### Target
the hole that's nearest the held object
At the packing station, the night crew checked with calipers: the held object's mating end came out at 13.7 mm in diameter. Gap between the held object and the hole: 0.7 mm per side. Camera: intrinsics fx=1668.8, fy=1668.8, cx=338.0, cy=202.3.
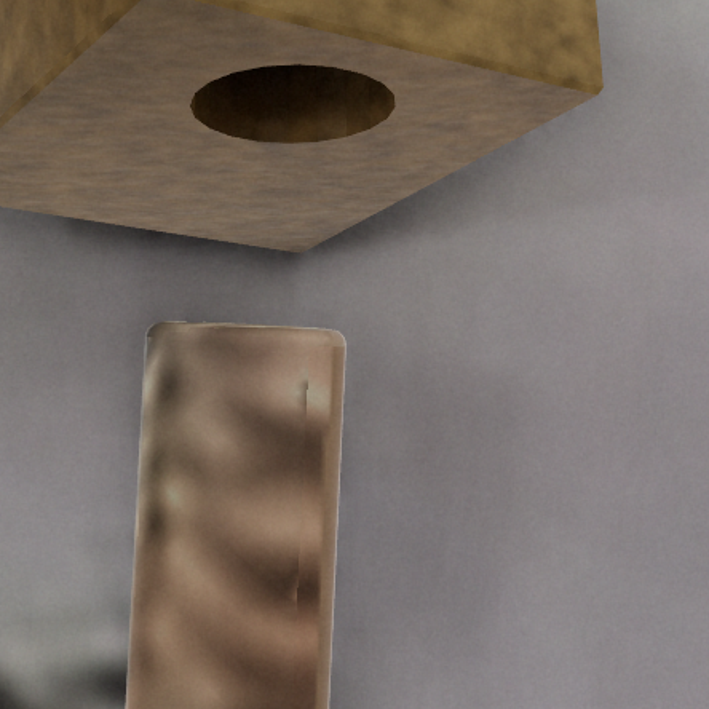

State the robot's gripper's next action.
Tilt the held object's back end 4° to the right and 16° nearer to the camera, pivoting on its leading end. Shift the held object 3.5 mm to the right and 3.0 mm further from the camera. Then guide it straight in.
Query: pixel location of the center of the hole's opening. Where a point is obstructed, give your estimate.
[293, 106]
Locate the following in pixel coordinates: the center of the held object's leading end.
[246, 325]
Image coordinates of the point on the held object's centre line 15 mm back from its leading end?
[235, 545]
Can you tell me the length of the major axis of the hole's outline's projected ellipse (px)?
203
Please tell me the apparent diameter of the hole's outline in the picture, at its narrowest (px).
78
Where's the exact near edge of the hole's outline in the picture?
[294, 64]
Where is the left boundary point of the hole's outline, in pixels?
[189, 107]
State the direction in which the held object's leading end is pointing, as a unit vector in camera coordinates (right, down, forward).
[0.05, -1.00, 0.06]
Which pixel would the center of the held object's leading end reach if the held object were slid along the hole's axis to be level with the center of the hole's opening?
[244, 90]
